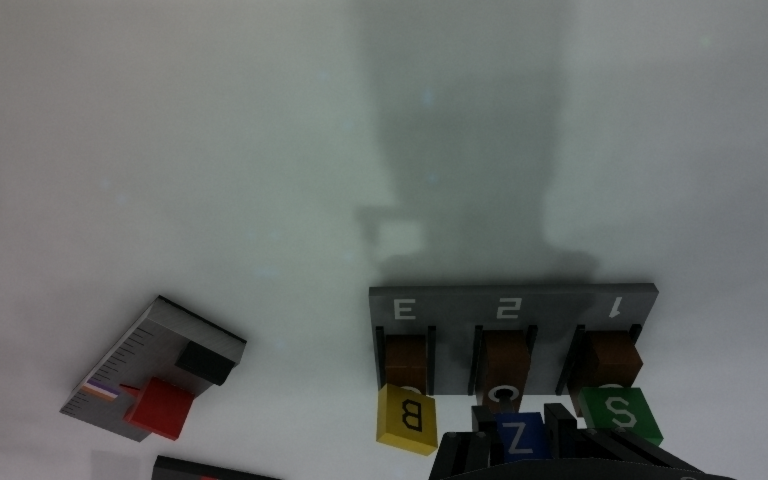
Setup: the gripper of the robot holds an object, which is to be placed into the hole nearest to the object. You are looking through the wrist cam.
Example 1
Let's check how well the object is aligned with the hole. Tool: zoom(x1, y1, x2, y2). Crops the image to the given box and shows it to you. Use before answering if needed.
zoom(450, 360, 550, 460)
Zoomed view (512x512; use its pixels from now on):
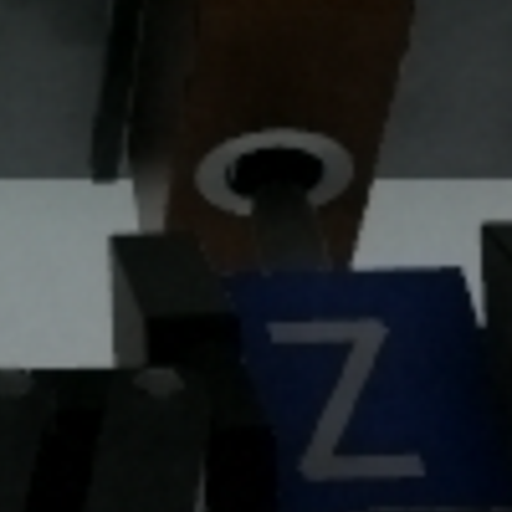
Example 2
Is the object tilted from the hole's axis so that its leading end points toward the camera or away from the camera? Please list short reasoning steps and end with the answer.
If it were straight, the object would be seen about 59° from end-on
It's seen about 55° from end-on
Its back end leans 59 - 55 = 4° toward the camera, so its leading end points away from the camera
Answer: Away
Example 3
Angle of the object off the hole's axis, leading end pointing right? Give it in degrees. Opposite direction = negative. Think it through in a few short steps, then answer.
Leading end at (276, 192)
20 mm back along its center line: (329, 395)
If it were straight, that would be at (318, 406)
The difference has a component of 12.6 px right
At about 12.14 px/mm, that's 12.6 / 12.14 = 1.0 mm
Its back end leans asin(1.0 / 20) = 3° that way, so its leading end points left
Answer: -3
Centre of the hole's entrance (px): (274, 173)
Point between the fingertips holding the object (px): (338, 333)
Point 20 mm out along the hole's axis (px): (316, 386)
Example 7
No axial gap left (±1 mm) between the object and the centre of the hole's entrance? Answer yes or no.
Yes
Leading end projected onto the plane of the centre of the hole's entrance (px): (275, 186)
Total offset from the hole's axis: 2.1 mm
